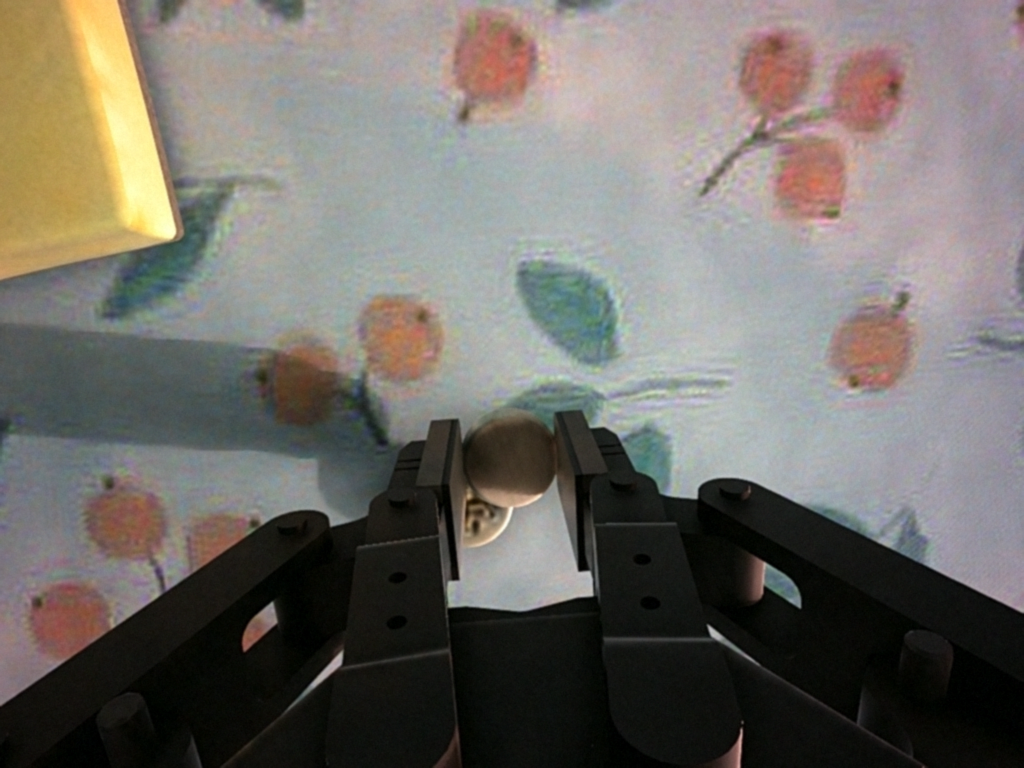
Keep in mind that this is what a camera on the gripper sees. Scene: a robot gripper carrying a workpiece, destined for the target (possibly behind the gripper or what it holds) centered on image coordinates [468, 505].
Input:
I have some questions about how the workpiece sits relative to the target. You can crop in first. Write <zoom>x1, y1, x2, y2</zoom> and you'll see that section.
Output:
<zoom>290, 300, 670, 680</zoom>
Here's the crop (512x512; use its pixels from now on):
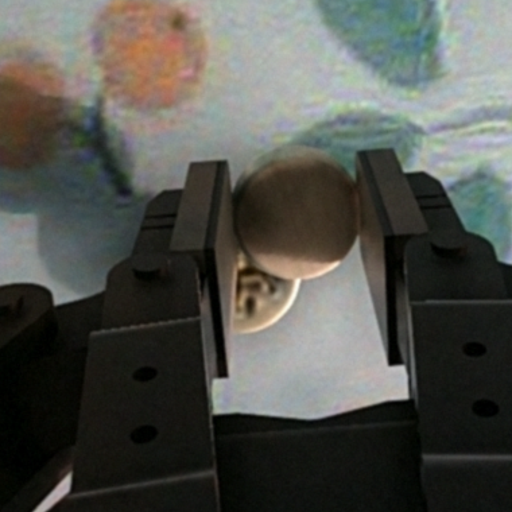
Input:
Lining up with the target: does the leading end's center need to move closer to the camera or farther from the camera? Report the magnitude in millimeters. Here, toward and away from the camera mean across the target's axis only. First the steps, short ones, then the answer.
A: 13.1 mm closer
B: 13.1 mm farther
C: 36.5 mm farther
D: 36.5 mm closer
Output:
Leading end at (295, 204), target at (240, 277)
Gap along the axis ≈ 2.7 mm
Pushed straight on, it lands at (294, 201)
Its miss has a component of 64.5 px closer to the camera
Scale that way ≈ 4.92 px/mm
Offset = 64.5 / 4.92 = 13.1 mm
=> B
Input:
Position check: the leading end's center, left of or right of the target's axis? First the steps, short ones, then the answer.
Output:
Leading end at (295, 204), target at (240, 277)
Gap along the axis ≈ 2.7 mm
Pushed straight on, it lands at (294, 201)
Its miss has a component of 66.9 px right
Scale that way ≈ 5.06 px/mm
Offset = 66.9 / 5.06 = 13.2 mm
=> right
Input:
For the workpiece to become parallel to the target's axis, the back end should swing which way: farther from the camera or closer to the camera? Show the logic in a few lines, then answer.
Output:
Leading end at (295, 204)
10 mm back along its center line: (296, 219)
If it were straight, that would be at (299, 216)
The difference has a component of 2.6 px farther from the camera
At about 5.34 px/mm, that's 2.6 / 5.34 = 0.5 mm
Its back end leans asin(0.5 / 10) = 3° that way, so its leading end points closer to the camera
=> closer
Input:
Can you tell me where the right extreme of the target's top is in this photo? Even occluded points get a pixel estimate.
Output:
(299, 265)
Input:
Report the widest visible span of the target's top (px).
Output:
121
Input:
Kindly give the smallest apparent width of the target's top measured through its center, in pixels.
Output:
115
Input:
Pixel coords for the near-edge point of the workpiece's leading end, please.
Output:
(284, 144)
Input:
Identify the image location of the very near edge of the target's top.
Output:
(229, 219)
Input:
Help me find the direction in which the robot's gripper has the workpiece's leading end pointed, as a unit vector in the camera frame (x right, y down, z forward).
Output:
[-0.02, -0.17, 0.98]
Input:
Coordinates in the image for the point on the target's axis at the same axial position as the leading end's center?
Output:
(240, 281)
